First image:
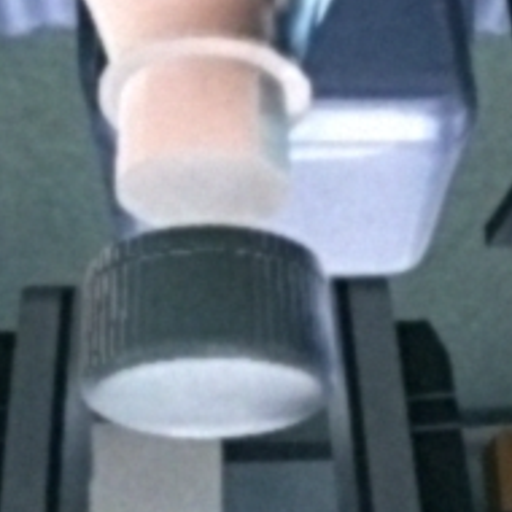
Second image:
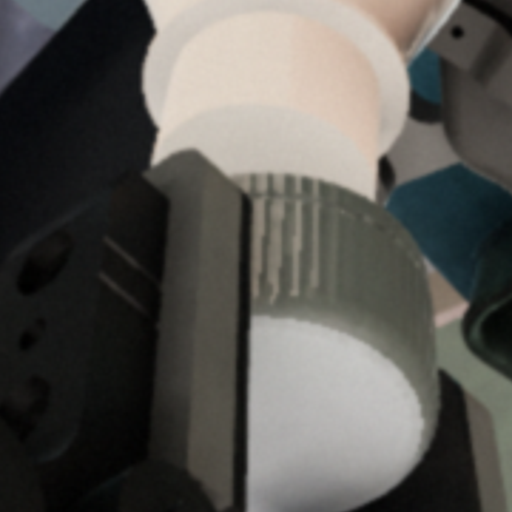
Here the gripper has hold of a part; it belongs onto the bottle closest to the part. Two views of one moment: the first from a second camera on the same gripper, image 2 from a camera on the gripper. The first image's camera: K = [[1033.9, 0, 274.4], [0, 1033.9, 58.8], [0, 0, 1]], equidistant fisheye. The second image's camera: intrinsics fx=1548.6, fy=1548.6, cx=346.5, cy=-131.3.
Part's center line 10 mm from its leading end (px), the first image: [207, 350]
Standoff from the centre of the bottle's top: 15 mm
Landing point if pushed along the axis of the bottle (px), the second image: [285, 181]
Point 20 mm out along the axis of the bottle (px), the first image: [203, 325]
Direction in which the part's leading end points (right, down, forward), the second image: [0.01, -0.54, 0.84]
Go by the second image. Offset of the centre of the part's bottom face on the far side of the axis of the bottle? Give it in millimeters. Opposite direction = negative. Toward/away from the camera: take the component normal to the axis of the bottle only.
-2
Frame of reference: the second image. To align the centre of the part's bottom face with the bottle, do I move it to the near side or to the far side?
Far side
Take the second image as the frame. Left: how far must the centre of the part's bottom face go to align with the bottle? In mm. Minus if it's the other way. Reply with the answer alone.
2
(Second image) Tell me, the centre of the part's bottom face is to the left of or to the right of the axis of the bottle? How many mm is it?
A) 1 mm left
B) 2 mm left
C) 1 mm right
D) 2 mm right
D
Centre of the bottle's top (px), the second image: [262, 188]
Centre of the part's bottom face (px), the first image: [206, 281]
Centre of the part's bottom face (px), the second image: [272, 285]
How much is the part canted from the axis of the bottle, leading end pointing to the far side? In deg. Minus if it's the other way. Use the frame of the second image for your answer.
1
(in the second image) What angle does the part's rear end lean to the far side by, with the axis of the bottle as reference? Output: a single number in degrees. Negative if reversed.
-1
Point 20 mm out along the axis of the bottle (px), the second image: [240, 333]
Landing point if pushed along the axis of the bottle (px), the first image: [206, 184]
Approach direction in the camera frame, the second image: [0.06, -0.56, 0.83]
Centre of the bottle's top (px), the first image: [203, 194]
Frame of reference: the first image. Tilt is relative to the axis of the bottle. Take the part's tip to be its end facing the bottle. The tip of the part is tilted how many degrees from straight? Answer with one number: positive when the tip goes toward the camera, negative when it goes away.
-3°
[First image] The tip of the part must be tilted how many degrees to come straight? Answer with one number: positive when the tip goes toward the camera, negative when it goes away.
+3°
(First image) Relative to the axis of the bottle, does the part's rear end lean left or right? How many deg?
1° right
